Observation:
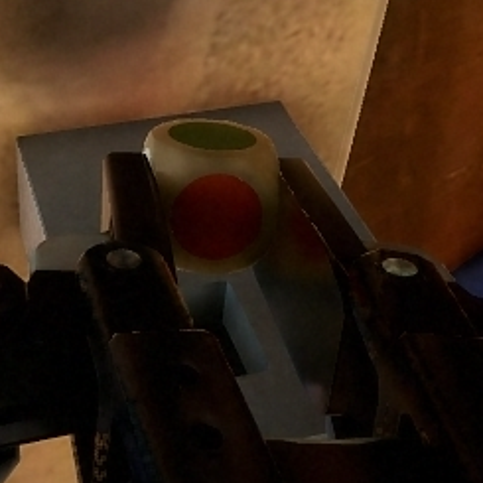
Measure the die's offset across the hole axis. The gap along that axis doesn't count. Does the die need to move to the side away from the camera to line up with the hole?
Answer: Yes
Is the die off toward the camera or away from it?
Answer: toward
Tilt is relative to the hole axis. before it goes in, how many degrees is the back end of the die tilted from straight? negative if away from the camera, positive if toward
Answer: -19°
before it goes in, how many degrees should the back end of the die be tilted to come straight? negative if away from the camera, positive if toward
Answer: +19°
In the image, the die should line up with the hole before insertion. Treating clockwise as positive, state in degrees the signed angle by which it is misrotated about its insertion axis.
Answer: +11°
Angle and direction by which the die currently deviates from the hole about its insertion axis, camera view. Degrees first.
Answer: 11° clockwise
